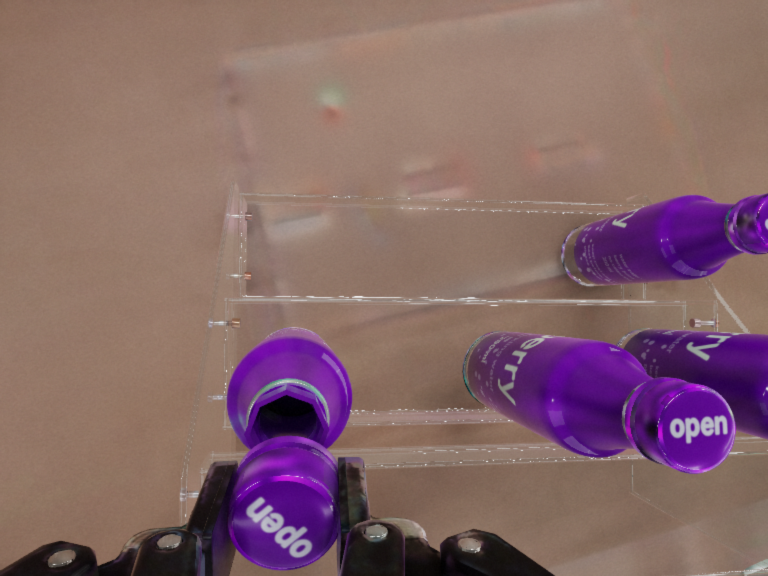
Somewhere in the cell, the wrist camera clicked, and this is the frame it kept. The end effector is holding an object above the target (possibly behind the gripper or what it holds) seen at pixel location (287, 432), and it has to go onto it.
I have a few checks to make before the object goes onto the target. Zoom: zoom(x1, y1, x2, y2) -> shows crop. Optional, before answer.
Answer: zoom(120, 246, 450, 576)
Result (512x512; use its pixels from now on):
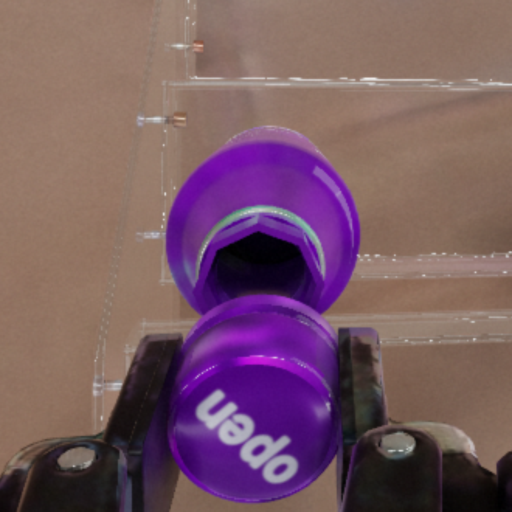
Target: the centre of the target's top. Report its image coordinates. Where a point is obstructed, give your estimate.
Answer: (259, 288)
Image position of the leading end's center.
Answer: (262, 369)
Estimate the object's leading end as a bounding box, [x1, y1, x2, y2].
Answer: [177, 294, 345, 441]
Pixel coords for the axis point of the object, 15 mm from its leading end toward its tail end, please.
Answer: (255, 423)
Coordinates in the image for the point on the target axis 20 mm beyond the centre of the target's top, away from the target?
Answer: (257, 313)
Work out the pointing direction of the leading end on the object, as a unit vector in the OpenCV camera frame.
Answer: [-0.08, -0.25, 0.96]
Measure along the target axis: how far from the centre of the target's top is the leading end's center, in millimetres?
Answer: Hard to tell when looking along the axis: about 0 to 18 mm. A side view would help.
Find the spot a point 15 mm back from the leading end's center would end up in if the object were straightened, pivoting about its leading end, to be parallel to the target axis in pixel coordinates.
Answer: (260, 397)
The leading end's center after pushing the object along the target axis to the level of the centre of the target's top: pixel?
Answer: (263, 355)
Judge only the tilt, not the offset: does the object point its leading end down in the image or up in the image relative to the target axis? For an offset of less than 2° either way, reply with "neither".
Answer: up
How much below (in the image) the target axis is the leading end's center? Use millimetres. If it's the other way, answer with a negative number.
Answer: 12.2
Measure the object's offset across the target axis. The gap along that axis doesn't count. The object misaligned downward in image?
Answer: Yes
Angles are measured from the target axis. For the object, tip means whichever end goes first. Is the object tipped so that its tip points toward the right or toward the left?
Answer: Its tip points toward the right.
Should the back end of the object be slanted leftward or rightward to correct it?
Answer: It should be slanted rightward.
